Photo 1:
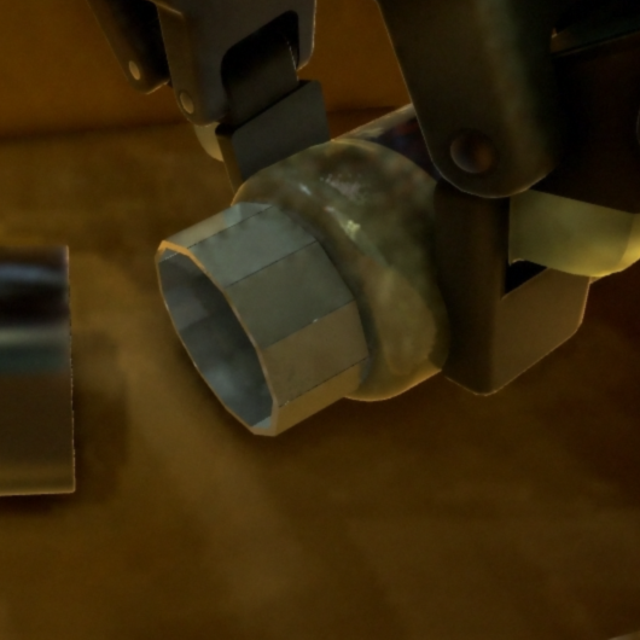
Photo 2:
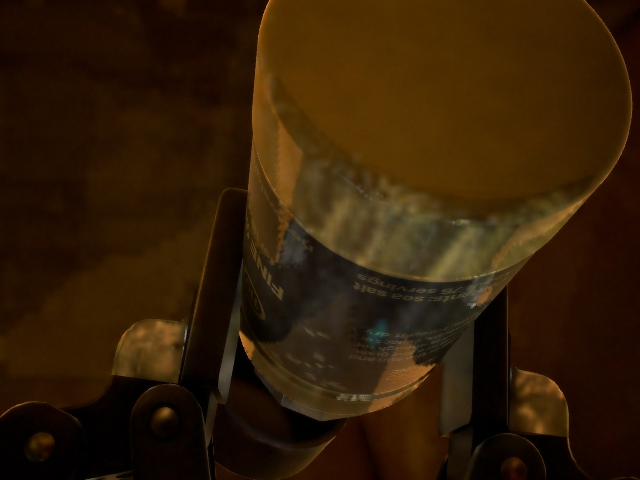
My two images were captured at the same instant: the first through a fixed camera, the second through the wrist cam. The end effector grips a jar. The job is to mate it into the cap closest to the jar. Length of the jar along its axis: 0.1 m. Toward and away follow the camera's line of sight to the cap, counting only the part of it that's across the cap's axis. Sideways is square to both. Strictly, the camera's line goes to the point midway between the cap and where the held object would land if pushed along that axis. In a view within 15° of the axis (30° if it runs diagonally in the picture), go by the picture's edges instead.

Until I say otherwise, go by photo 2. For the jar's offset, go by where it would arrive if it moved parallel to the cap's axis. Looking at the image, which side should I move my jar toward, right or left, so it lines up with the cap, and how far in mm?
Left, 4.2 mm
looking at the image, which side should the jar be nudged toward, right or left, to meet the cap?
left
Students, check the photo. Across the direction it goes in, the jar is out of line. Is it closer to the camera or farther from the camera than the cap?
Closer
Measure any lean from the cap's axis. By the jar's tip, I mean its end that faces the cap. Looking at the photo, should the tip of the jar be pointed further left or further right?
It should be pointed further left.
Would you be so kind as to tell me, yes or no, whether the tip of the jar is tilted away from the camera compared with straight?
Yes
